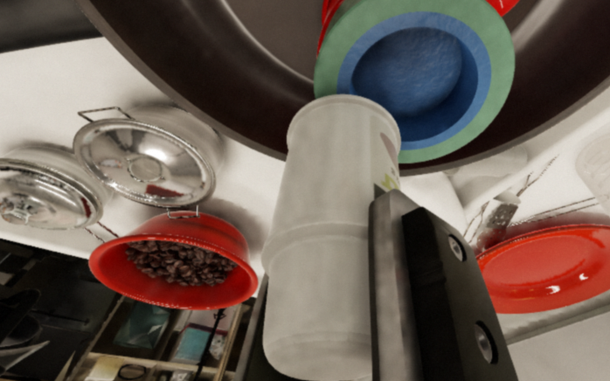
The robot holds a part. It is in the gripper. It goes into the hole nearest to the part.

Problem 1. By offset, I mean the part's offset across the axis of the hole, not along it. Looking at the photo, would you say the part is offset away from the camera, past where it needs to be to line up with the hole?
Yes

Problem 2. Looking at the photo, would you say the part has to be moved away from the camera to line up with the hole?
No

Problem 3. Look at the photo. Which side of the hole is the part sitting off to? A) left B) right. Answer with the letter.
A

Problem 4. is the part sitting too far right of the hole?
no

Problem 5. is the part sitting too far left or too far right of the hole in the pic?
too far left
